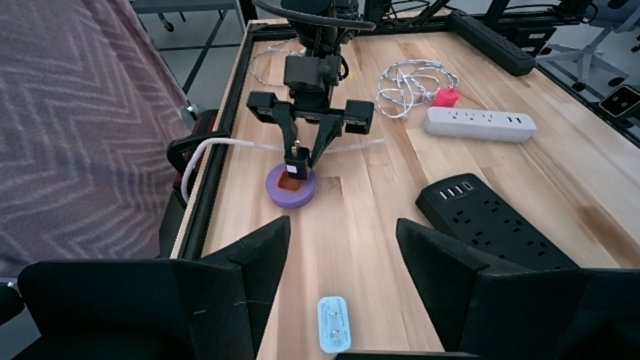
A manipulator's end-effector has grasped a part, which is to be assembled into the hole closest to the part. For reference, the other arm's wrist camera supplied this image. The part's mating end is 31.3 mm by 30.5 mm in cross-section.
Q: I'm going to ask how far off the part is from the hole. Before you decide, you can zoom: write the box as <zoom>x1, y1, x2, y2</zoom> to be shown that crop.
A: <zoom>250, 130, 350, 230</zoom>
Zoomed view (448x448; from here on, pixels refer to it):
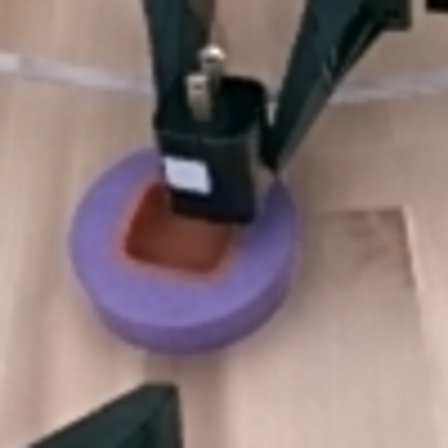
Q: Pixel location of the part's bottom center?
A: (222, 190)
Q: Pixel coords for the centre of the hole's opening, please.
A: (182, 226)
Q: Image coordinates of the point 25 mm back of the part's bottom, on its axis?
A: (214, 135)
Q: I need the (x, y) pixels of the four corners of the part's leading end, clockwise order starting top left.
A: (191, 152), (278, 165), (255, 231), (163, 216)
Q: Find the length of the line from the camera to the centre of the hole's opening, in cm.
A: 32.2 cm
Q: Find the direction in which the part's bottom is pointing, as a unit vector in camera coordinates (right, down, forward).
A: [0.03, 0.66, 0.75]
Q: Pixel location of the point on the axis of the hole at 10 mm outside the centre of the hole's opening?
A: (178, 208)
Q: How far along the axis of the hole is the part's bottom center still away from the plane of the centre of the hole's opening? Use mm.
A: Unclear at this size: probably 0 to 19 mm. A closer look would settle it.
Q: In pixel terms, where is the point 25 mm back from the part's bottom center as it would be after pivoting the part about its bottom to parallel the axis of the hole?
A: (214, 141)
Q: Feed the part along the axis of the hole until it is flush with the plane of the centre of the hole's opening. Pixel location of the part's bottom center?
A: (224, 204)
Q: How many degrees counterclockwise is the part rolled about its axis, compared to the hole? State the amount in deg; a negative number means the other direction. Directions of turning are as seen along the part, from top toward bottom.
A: 1
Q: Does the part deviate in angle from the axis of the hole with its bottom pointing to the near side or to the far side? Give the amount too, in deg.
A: 6° to the near side
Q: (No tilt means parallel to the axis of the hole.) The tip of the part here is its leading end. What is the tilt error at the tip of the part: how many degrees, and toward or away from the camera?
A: 6° toward the camera
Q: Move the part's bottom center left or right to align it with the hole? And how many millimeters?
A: 15.3 mm left
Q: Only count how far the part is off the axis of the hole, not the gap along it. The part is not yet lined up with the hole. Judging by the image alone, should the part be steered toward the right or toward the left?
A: Toward the left
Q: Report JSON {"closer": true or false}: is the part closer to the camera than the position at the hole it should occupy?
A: {"closer": false}
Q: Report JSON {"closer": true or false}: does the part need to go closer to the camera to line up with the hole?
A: {"closer": true}
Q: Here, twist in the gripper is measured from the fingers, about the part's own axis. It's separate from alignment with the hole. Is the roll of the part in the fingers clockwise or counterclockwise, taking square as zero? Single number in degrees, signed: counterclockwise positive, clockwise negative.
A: 0
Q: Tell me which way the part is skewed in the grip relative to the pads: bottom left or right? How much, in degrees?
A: 1° right
